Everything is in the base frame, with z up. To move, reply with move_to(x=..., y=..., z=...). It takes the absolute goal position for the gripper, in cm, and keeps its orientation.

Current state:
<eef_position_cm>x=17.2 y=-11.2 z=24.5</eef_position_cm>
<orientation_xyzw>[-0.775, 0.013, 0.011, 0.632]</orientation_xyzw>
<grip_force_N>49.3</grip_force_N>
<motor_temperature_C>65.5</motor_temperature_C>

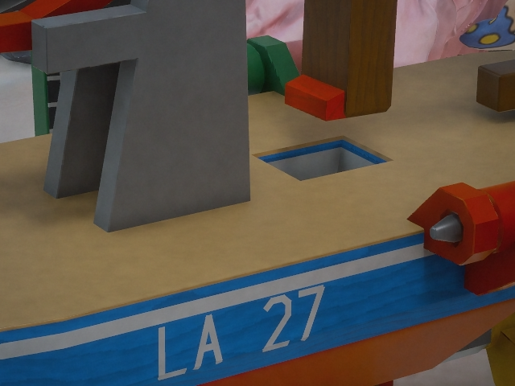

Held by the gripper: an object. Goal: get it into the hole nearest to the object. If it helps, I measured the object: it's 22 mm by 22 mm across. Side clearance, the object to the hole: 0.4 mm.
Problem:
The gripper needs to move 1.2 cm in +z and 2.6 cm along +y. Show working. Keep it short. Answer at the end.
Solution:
Now at x=17.2 y=-11.2 z=24.5
Move by x=0.0 y=2.6 z=1.2
x: 17.2 + 0.0 = 17.2
y: -11.2 + 2.6 = -8.6
z: 24.5 + 1.2 = 25.7
Final answer: move_to(x=17.2, y=-8.6, z=25.7)
